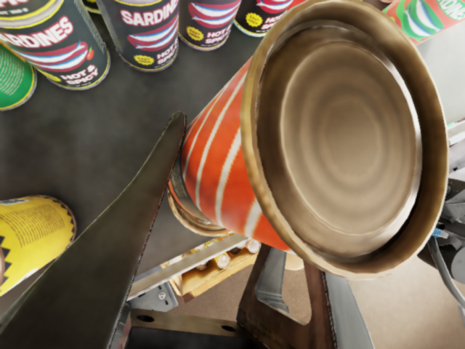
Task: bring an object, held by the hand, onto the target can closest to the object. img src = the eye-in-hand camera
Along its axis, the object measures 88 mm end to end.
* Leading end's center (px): [215, 170]
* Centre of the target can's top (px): [217, 188]
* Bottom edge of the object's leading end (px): [216, 222]
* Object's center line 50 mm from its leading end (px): [266, 159]
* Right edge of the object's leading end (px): [259, 171]
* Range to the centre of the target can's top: 13.2 cm
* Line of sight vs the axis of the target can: 11 degrees
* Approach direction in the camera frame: [-0.24, 0.01, 0.97]
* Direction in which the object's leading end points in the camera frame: [-0.40, 0.06, 0.91]
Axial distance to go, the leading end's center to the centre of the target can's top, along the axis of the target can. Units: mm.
Hard to tell from nearly end-on: probably 0 to 13 mm. A side view would help.
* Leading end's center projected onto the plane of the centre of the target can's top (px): [213, 171]
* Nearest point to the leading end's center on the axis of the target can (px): [219, 189]
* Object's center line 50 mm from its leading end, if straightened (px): [243, 167]
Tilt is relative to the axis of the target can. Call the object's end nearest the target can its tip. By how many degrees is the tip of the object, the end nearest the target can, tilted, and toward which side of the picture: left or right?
10° to the left
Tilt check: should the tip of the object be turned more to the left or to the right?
right
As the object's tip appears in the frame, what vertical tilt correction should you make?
Tip tilted up
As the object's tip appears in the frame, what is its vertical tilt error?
Tip tilted down
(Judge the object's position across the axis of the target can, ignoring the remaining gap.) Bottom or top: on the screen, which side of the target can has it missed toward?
top
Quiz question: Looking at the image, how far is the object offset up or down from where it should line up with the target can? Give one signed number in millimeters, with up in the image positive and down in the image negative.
+10 mm
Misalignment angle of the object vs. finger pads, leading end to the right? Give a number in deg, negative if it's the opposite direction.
0
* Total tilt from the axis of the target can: 10 degrees
